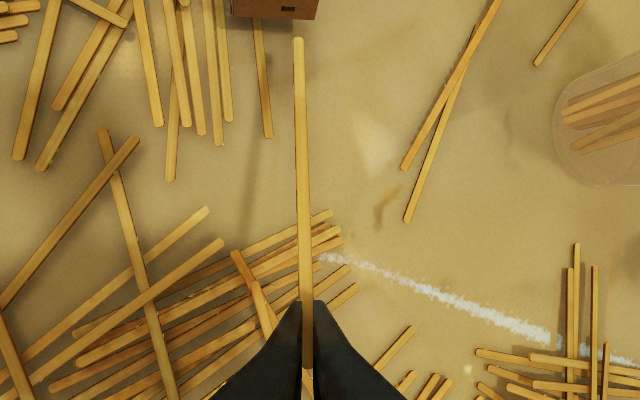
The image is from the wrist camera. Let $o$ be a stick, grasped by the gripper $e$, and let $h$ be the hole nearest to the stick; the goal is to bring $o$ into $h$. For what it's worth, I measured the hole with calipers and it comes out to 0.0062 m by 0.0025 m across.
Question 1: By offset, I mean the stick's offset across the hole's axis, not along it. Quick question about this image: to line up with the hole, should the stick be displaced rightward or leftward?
It should be displaced leftward.

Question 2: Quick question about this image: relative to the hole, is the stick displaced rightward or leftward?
It's displaced rightward.

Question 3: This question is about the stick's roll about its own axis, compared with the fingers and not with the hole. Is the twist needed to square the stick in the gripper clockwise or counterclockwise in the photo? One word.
counterclockwise

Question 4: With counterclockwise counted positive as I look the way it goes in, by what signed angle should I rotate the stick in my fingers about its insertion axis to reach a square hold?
10°

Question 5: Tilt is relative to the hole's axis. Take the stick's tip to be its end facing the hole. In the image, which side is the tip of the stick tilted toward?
Right

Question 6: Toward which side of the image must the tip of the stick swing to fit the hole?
Left
